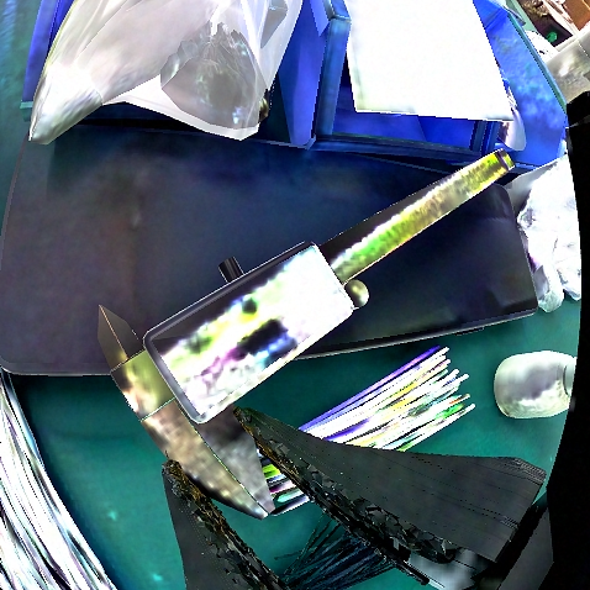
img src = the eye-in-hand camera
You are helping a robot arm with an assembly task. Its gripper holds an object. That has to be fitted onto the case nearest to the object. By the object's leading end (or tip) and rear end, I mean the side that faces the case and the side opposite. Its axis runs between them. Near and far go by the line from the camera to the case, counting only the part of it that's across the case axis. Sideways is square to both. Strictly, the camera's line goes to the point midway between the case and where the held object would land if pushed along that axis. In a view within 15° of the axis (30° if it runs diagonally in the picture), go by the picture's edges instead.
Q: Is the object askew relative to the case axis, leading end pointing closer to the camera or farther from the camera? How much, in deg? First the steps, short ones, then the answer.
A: Leading end at [404, 233]
10 mm back along its center line: [418, 224]
If it were straight, that would be at [418, 224]
The difference has a component of 0.1 px farther from the camera
At about 1.67 px/mm, that's 0.1 / 1.67 = 0.1 mm
Its rear end leans asin(0.1 / 10) = 1° that way, so its leading end points closer to the camera
Answer: 1° closer
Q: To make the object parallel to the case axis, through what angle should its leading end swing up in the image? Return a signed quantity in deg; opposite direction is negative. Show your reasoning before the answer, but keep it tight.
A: Leading end at [404, 233]
10 mm back along its center line: [418, 224]
If it were straight, that would be at [418, 224]
The difference has a component of 0.1 px up in the image
At about 2.4 px/mm, that's 0.1 / 2.4 = 0.0 mm
Its rear end leans asin(0.0 / 10) = 0° that way
Answer: 0
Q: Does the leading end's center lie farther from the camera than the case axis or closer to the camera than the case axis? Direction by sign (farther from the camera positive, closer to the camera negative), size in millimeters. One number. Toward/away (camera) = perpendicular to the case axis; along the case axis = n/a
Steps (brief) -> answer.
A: Leading end at [404, 233], case at [342, 238]
Gap along the axis ≈ 24.2 mm
Pushed straight on, it lands at [375, 250]
Its miss has a component of 20.6 px farther from the camera
Scale that way ≈ 1.69 px/mm
Offset = 20.6 / 1.69 = 12.2 mm
Answer: 12.2
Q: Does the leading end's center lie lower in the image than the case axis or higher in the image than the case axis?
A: lower
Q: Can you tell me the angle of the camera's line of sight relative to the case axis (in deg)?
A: 35
